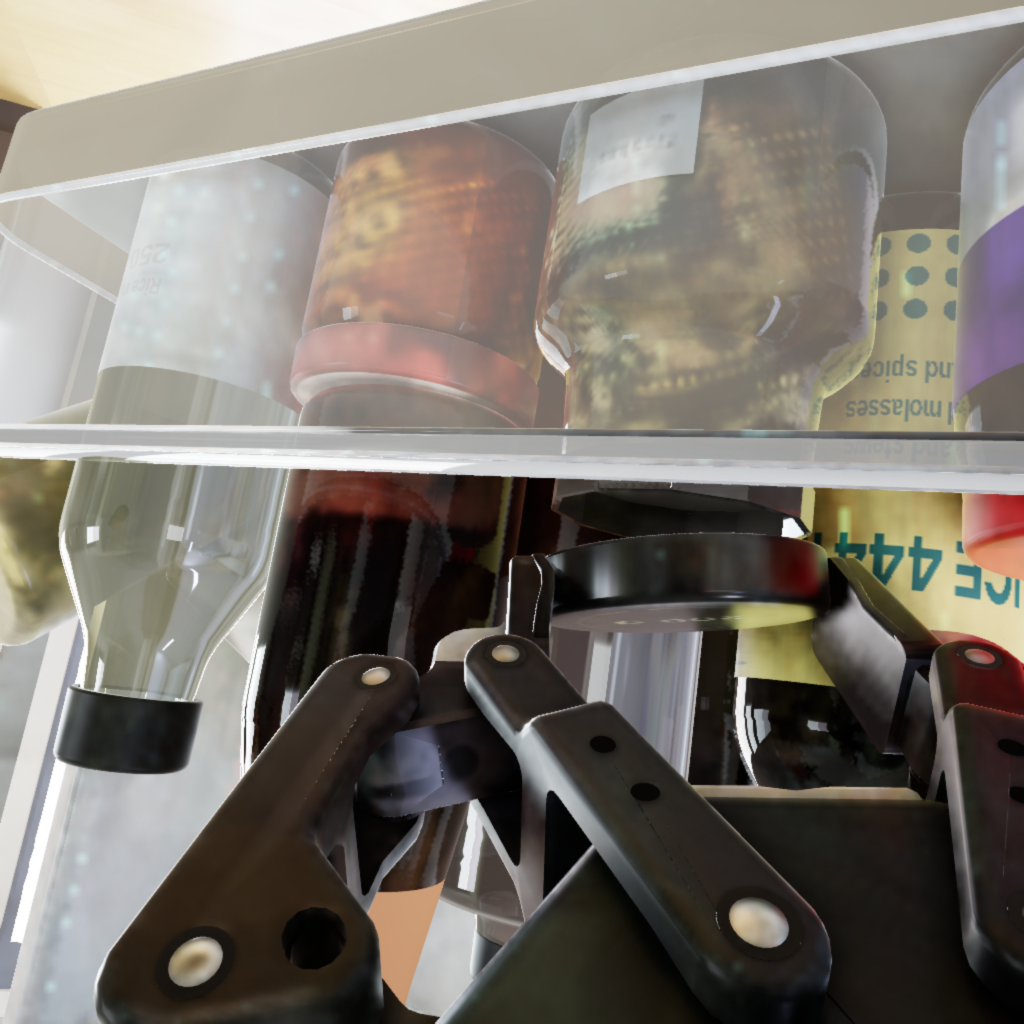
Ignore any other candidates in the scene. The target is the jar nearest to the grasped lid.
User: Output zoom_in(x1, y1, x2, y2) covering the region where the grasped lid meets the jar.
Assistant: zoom_in(530, 310, 950, 730)
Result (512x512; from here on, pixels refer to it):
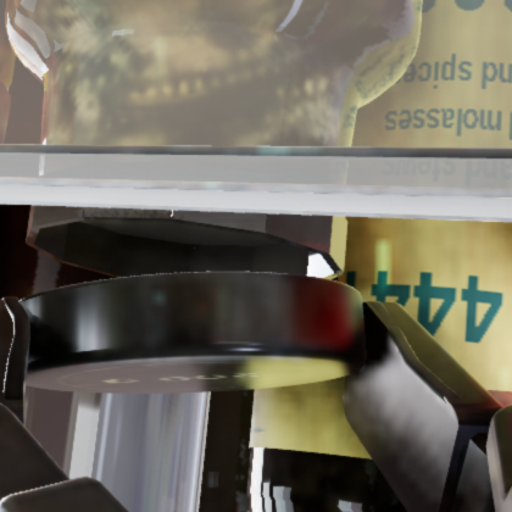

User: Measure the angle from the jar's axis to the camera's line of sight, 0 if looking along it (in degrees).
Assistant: 78

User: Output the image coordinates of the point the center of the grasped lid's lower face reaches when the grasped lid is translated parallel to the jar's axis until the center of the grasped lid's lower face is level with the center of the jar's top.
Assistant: (182, 265)

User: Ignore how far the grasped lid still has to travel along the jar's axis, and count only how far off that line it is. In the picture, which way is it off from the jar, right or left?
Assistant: right

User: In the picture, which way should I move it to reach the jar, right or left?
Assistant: left

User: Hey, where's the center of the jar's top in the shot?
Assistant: (177, 259)

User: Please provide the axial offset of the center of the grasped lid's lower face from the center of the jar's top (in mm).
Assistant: 7

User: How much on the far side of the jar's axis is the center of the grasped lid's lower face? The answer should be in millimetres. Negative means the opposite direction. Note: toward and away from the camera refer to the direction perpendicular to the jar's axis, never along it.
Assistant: +4

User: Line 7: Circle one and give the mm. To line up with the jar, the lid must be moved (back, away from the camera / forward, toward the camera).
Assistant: Forward, toward the camera, 4 mm

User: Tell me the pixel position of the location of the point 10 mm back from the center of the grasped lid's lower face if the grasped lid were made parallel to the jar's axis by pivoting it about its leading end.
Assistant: (170, 365)

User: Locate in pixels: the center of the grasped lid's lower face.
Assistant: (177, 307)

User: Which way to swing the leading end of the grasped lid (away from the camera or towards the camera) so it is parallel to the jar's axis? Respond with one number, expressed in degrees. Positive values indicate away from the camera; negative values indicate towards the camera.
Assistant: -1

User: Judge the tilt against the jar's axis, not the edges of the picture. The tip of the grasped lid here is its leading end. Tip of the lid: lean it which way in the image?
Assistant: Right

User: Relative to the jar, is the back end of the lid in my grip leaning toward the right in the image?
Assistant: Yes

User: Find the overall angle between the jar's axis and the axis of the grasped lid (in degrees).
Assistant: 10
